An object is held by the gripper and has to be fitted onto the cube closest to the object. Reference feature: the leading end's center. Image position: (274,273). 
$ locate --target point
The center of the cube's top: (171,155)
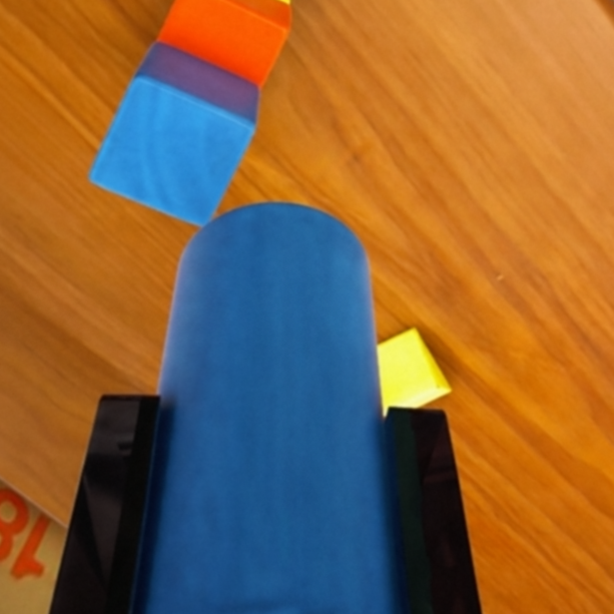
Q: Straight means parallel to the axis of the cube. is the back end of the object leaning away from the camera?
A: yes
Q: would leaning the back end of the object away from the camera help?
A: no
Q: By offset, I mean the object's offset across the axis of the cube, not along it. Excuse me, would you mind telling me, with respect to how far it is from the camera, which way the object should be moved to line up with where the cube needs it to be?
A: Farther from the camera
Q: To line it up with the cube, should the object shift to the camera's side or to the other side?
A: the other side
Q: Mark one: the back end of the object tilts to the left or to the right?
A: right
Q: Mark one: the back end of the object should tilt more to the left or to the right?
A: left
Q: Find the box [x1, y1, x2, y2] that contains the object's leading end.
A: [178, 198, 369, 339]
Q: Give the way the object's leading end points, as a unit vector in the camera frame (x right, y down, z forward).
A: [-0.07, -0.54, 0.84]
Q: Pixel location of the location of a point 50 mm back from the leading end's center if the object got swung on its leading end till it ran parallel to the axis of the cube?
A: (265,528)
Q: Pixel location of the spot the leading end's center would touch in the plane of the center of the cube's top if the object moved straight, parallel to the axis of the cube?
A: (279,130)
